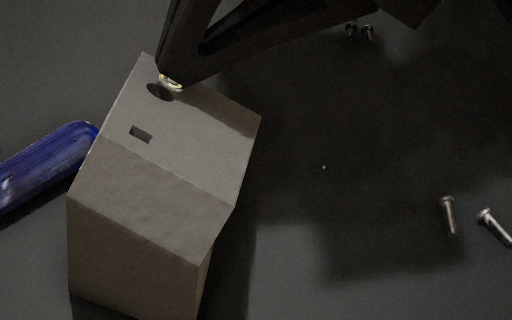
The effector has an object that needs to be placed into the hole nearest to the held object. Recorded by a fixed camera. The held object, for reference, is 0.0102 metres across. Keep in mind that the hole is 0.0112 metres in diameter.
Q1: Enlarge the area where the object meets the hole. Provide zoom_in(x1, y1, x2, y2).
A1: zoom_in(120, 30, 220, 130)
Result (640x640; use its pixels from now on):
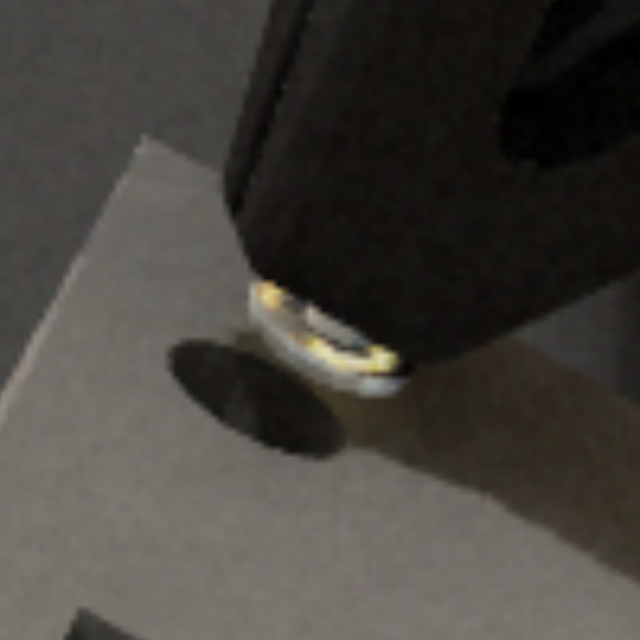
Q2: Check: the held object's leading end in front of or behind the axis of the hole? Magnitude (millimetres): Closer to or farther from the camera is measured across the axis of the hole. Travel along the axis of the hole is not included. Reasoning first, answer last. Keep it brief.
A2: Leading end at (318,356), hole at (257,399)
Gap along the axis ≈ 2.4 mm
Pushed straight in, it lands at (298,391)
Its miss has a component of 27.3 px away from the viewer
Scale that way ≈ 6.92 px/mm
Offset = 27.3 / 6.92 = 3.9 mm
Final answer: Behind, 3.9 mm
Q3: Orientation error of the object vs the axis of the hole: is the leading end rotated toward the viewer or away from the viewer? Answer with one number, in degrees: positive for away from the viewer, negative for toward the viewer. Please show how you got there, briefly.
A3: If it were straight, the object would be seen about 68° from end-on
It's seen about 68° from end-on
Its tail end leans 68 - 68 = 0°
Final answer: 0
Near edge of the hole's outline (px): (238,433)
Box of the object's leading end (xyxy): [237, 302, 399, 410]
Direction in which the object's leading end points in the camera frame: [-0.47, 0.79, 0.39]
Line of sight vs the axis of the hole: 68 deg
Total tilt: 0 deg
